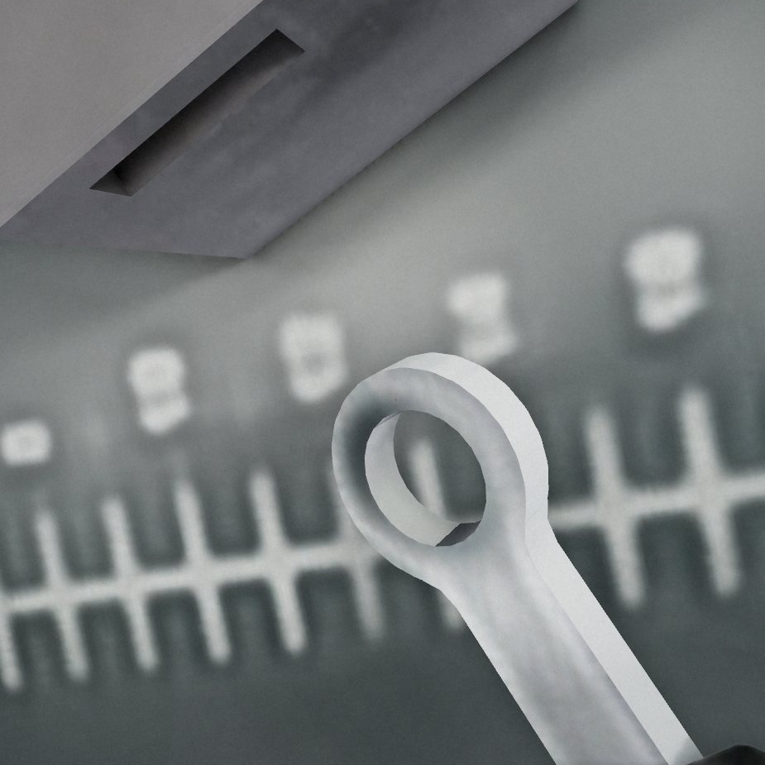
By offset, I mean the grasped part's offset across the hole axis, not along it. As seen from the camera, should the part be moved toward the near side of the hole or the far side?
near
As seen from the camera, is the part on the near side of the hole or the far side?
far
